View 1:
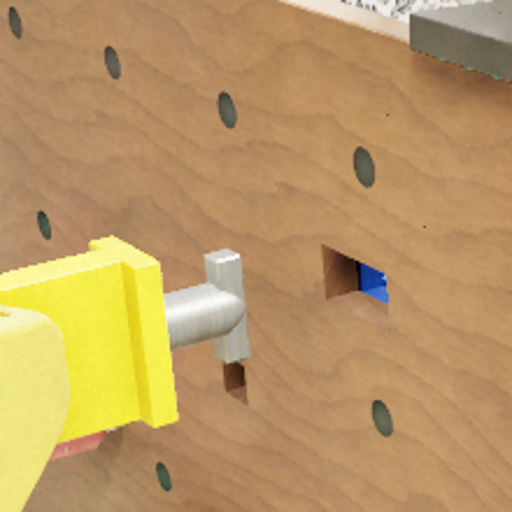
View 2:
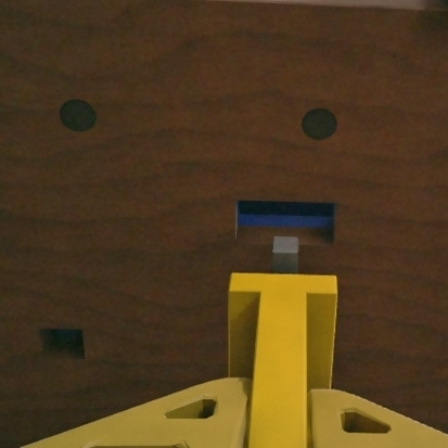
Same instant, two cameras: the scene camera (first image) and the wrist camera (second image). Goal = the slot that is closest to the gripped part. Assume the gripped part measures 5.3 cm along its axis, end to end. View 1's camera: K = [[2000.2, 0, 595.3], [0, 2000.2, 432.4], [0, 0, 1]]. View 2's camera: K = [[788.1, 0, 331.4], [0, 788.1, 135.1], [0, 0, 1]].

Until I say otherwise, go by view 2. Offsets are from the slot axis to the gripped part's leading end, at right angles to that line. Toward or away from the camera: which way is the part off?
Toward the camera
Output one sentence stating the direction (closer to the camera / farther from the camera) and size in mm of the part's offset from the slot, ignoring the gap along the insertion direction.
The part is 2.4 mm closer to the camera.
